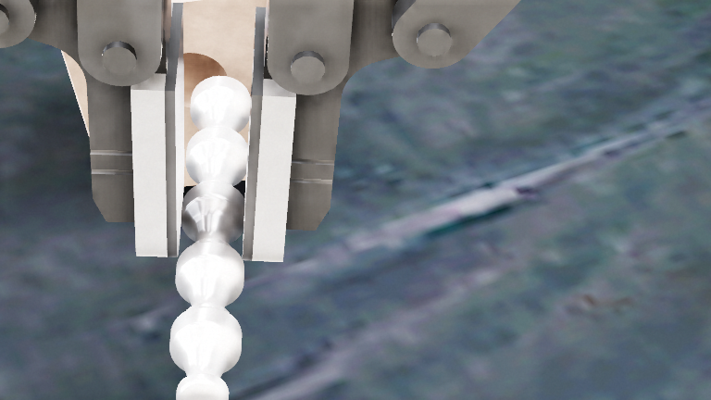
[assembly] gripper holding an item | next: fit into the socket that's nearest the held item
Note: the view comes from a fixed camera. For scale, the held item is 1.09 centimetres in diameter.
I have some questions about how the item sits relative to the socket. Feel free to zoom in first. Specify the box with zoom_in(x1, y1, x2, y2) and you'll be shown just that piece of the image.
zoom_in(50, 0, 370, 320)
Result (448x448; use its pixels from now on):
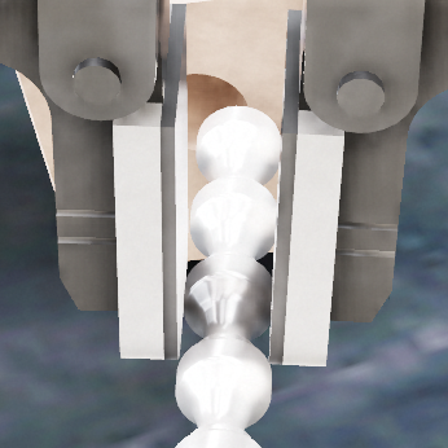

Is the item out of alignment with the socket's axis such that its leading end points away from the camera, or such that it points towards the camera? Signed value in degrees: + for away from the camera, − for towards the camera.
7

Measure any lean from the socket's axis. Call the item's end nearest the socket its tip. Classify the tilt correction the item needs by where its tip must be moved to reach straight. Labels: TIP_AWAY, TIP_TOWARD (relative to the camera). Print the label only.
TIP_TOWARD

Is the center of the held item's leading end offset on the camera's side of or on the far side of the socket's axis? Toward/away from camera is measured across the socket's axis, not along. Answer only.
camera's side

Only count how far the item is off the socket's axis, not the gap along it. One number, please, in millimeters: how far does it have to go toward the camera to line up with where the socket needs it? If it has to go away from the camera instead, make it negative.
-6.9 mm

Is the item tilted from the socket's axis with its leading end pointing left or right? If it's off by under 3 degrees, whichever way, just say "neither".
neither

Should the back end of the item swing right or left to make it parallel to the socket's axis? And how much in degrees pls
left, 1 degree
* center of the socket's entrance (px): (199,112)
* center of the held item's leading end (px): (239,139)
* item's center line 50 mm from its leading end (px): (224,380)
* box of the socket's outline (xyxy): [149, 73, 249, 150]
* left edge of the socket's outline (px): (148,107)
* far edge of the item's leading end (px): (235,174)
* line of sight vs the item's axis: 34 degrees
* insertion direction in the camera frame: [0.00, -0.69, 0.72]
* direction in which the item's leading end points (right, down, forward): [-0.02, -0.60, 0.80]
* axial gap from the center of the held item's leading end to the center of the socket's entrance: 12.8 mm
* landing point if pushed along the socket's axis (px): (244,77)
